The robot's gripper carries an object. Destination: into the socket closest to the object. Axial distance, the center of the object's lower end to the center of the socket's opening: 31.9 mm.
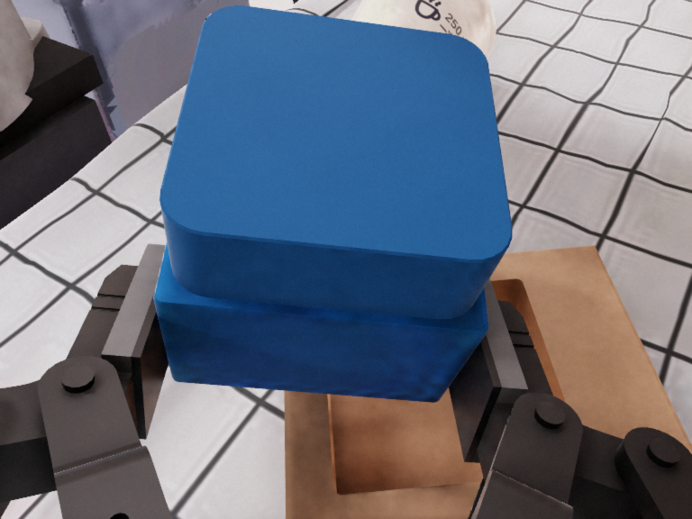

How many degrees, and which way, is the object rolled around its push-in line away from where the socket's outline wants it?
6° clockwise.
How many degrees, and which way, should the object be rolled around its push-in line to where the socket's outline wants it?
6° counterclockwise.
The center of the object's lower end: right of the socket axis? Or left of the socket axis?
left
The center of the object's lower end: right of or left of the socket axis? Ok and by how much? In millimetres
33.3 mm left
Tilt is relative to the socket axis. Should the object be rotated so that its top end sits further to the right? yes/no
no
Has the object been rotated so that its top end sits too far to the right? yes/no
yes
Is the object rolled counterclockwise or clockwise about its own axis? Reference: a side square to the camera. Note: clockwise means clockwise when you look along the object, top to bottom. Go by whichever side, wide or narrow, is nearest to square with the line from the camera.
counterclockwise
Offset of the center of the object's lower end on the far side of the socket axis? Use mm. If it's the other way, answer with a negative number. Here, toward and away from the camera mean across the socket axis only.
8.8
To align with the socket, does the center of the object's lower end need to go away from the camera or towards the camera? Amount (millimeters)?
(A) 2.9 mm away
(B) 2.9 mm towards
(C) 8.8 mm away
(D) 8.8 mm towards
D
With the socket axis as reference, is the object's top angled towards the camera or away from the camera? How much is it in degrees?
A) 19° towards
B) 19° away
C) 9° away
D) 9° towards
D
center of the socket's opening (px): (439,373)
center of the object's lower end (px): (316,278)
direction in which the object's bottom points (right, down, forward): [-0.13, 0.55, 0.82]
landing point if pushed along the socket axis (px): (325,348)
